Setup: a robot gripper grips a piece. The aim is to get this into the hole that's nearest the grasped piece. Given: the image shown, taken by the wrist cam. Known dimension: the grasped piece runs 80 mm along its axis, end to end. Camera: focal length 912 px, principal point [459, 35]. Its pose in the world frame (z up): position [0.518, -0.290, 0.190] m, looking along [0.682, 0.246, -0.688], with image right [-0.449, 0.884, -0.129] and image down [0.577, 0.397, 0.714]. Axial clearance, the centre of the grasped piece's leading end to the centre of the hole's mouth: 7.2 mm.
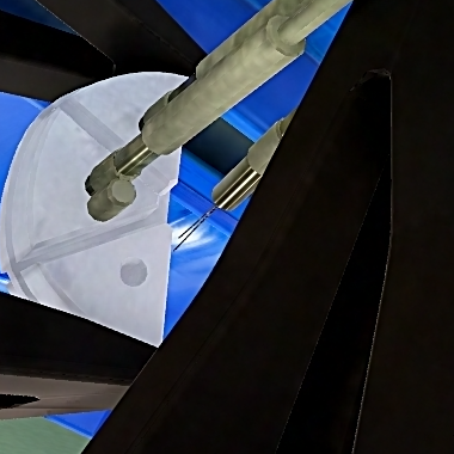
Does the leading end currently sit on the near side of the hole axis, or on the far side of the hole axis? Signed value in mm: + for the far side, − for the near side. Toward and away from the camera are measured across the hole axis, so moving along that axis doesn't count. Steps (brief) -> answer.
Leading end at [176, 244], hole at [131, 272]
Gap along the axis ≈ 7.2 mm
Pushed straight in, it lands at [148, 261]
Its miss has a component of 19.4 px to the far side
Scale that way ≈ 7.55 px/mm
Offset = 19.4 / 7.55 = 2.6 mm
Answer: 2.6
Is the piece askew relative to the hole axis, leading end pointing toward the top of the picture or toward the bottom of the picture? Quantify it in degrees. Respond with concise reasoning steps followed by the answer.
Leading end at [176, 244]
20 mm back along its center line: [266, 158]
If it were straight, that would be at [267, 187]
The difference has a component of 25.3 px toward the top of the picture
At about 9.17 px/mm, that's 25.3 / 9.17 = 2.8 mm
Its tail end leans asin(2.8 / 20) = 8° that way, so its leading end points toward the bottom of the picture
Answer: 8° down
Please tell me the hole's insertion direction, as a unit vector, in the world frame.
[0.96, -0.27, 0.00]
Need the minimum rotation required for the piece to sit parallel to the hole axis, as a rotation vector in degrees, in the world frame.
[3, 9, -3]
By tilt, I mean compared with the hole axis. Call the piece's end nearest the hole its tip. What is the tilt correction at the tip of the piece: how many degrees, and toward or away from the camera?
6° away from the camera
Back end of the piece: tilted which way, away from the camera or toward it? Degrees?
Away from the camera, 6°
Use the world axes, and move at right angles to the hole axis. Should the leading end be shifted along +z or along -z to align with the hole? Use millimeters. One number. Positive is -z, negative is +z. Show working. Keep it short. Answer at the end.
Move toward the bottom of the picture ≈ 0.0 mm, along [0.23, 0.80, 0.55]
Move to the far side ≈ -2.6 mm, along [0.15, 0.53, -0.83]
z: 0.0 × 0.55 + -2.6 × -0.83 = 2.2 mm
Answer: -2.2
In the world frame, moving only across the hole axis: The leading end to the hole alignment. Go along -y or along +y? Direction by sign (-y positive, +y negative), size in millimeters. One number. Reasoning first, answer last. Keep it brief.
Move toward the bottom of the picture ≈ 0.0 mm, along [0.23, 0.80, 0.55]
Move to the far side ≈ -2.6 mm, along [0.15, 0.53, -0.83]
y: 0.0 × 0.8 + -2.6 × 0.53 = -1.4 mm
Answer: 1.4
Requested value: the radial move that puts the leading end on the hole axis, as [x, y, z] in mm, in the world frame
[-0.4, -1.4, 2.1]
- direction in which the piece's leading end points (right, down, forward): [-0.65, 0.59, 0.49]
